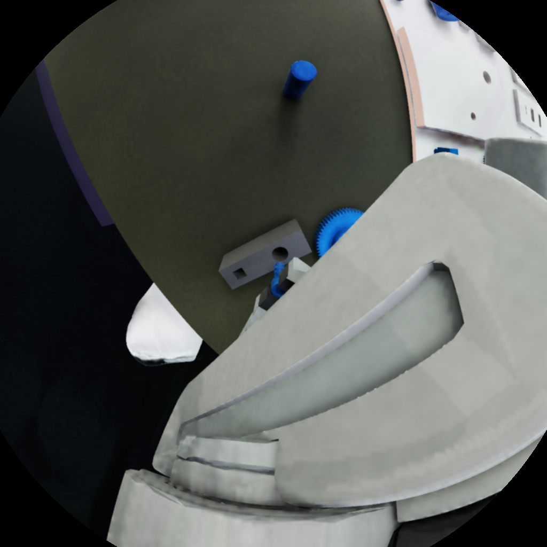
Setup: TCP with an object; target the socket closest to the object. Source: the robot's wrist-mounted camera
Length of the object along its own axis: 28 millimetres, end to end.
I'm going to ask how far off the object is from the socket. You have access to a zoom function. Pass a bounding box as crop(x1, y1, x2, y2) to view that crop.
crop(220, 190, 320, 290)
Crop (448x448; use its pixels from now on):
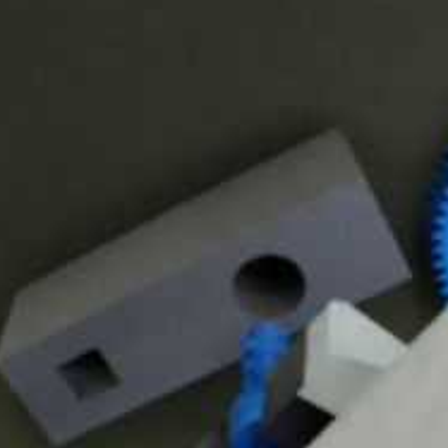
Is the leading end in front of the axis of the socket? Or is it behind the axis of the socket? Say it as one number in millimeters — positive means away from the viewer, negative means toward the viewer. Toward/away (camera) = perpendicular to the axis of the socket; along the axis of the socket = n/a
+1.6
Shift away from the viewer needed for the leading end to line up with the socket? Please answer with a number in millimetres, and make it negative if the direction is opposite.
-1.6
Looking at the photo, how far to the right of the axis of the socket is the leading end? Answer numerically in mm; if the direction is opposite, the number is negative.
-1.7
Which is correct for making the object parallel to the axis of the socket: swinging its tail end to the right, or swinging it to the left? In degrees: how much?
2° right
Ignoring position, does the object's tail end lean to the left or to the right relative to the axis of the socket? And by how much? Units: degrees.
2° left
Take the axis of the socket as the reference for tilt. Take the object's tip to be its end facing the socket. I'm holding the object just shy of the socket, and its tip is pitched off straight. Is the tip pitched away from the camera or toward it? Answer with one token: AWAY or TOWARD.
TOWARD
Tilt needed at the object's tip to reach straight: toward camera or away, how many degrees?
Away, 3°
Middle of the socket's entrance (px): [269, 287]
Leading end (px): [267, 344]
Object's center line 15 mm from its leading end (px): [271, 397]
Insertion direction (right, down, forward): [-0.05, -0.51, 0.86]
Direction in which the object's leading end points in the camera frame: [-0.02, -0.55, 0.83]
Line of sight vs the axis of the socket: 26°
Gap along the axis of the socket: 17.4 mm
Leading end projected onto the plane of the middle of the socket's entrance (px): [260, 296]
